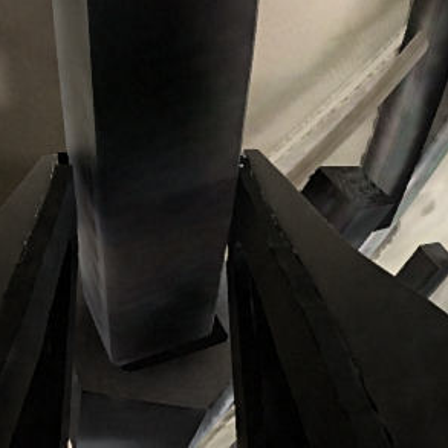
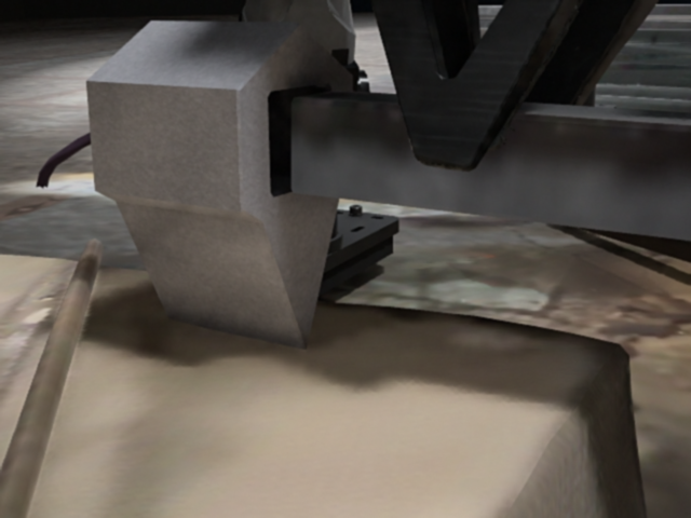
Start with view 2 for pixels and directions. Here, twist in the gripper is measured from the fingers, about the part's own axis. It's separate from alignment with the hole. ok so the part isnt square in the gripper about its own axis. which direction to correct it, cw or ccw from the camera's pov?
cw

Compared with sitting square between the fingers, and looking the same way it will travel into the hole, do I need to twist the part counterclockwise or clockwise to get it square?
clockwise

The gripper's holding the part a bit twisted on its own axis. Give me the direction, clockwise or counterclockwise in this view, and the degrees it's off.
Counterclockwise, 21°

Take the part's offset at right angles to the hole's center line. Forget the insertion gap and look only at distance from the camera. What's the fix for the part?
Move it toward the camera.

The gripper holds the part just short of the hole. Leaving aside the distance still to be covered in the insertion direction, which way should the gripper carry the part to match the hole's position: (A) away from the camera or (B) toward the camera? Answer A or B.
B

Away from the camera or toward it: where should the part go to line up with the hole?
Toward it

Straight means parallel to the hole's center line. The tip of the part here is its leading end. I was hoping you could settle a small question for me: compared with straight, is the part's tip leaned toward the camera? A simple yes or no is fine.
Yes
